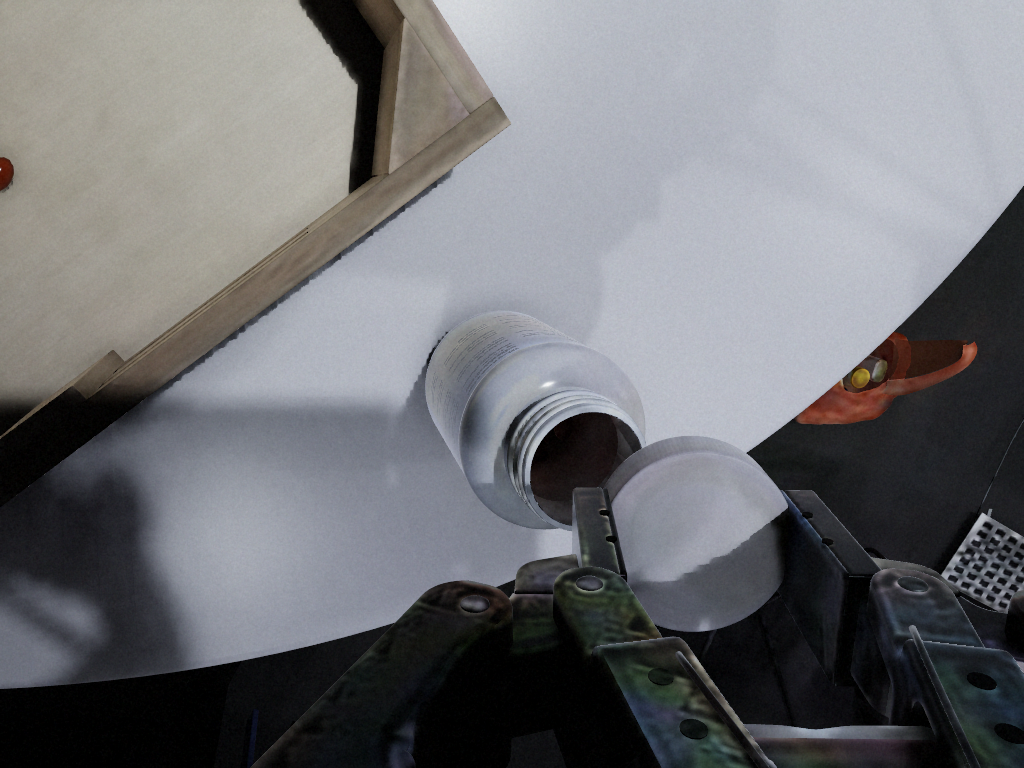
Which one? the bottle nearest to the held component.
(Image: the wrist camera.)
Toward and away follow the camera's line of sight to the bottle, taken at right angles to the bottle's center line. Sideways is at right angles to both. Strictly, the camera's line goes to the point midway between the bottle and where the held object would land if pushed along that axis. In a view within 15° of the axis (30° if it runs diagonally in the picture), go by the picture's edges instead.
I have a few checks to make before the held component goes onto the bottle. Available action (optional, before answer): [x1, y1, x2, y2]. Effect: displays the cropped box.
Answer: [460, 340, 840, 720]
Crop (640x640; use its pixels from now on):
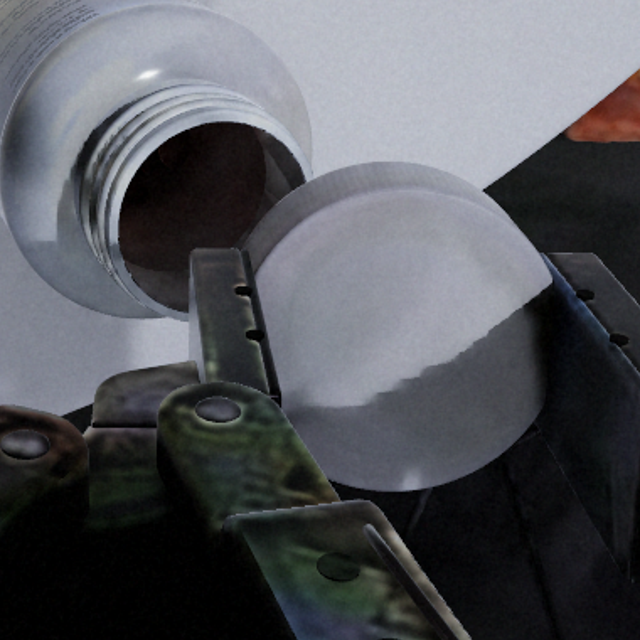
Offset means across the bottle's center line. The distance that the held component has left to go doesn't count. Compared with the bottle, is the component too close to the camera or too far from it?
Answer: Too far
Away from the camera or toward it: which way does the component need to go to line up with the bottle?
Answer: toward
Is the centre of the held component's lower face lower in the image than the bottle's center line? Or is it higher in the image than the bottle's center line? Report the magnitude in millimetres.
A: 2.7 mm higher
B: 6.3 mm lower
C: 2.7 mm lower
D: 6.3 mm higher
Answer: D
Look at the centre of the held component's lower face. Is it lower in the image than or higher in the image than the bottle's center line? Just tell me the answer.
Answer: higher
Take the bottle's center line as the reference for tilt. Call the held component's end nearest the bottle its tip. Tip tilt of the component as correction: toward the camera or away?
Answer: As correction, the tip should be tilted 13° toward the camera.
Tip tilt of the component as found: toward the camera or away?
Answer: As found, the tip is tilted 13° away from the camera.
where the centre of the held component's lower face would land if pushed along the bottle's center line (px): [269, 213]
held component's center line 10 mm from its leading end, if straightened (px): [420, 343]
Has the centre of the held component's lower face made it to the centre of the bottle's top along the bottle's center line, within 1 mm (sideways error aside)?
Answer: no
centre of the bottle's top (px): [215, 219]
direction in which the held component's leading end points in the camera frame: [0.01, -0.21, 0.98]
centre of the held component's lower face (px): [381, 309]
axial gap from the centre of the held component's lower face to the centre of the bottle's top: 36.5 mm
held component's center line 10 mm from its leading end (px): [398, 342]
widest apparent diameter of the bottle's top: 225 px
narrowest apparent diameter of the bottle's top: 196 px
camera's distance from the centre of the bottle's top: 20.2 cm
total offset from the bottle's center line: 8.9 mm
